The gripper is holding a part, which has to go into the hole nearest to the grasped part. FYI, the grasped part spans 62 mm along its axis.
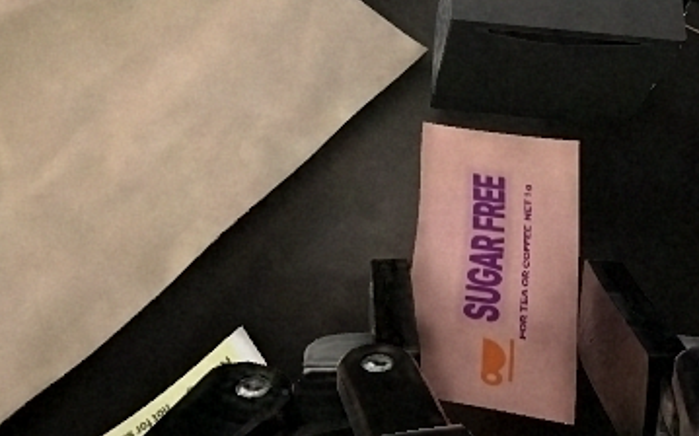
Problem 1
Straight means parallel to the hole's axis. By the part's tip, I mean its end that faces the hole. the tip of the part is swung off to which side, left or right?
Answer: right
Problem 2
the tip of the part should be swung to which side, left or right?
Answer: left
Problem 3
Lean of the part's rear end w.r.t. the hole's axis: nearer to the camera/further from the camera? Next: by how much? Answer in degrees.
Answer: Further, 1 degree
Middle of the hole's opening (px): (562, 40)
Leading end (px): (500, 132)
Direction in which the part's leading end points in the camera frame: [0.13, -0.88, 0.45]
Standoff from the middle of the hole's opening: 26.8 mm
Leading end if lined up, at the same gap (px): (564, 137)
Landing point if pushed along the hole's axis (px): (501, 35)
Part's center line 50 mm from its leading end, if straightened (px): (496, 351)
